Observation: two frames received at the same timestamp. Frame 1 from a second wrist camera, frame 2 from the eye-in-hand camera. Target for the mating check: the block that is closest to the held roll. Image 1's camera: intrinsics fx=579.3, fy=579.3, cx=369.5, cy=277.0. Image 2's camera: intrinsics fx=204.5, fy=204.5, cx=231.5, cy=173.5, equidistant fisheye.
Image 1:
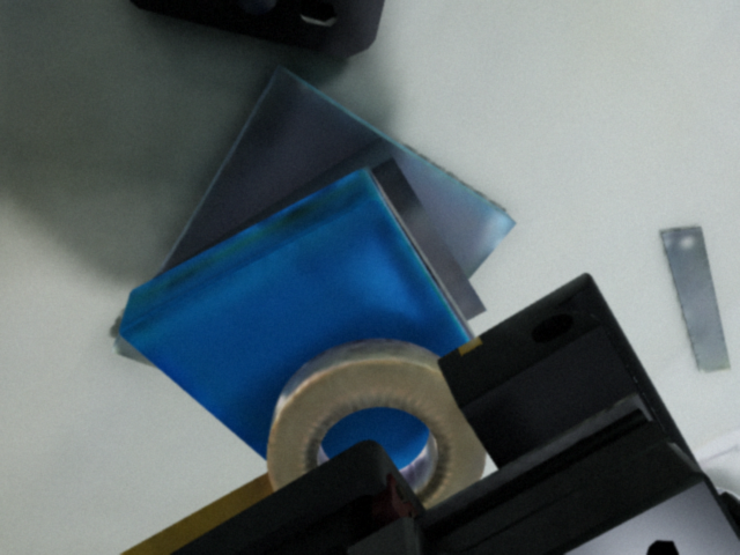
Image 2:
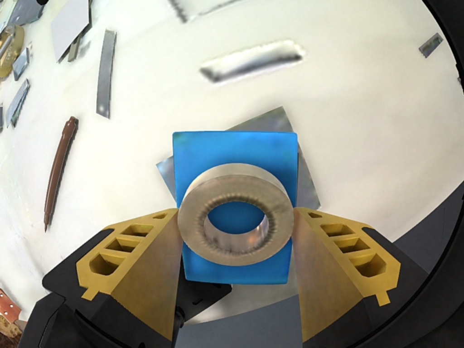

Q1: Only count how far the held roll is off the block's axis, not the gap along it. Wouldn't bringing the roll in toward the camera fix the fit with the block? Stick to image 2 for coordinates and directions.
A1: No
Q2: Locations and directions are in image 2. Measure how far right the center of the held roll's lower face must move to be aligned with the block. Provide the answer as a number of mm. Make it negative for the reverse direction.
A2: +0.5
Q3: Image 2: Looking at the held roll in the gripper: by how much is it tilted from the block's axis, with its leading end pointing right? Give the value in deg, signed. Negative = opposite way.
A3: +1
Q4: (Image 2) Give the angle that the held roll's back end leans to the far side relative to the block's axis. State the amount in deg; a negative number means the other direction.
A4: +14
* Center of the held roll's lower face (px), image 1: (374, 430)
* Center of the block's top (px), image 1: (349, 390)
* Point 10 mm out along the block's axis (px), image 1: (355, 416)
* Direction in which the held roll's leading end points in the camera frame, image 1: [-0.07, -0.33, 0.94]
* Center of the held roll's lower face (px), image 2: (236, 212)
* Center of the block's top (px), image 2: (237, 222)
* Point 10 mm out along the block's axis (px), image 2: (237, 230)
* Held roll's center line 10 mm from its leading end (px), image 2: (236, 225)
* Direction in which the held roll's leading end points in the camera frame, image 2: [0.01, -0.43, 0.91]
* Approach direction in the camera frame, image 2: [0.00, -0.19, 0.98]
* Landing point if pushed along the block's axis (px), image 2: (235, 206)
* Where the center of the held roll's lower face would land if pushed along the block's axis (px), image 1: (368, 408)
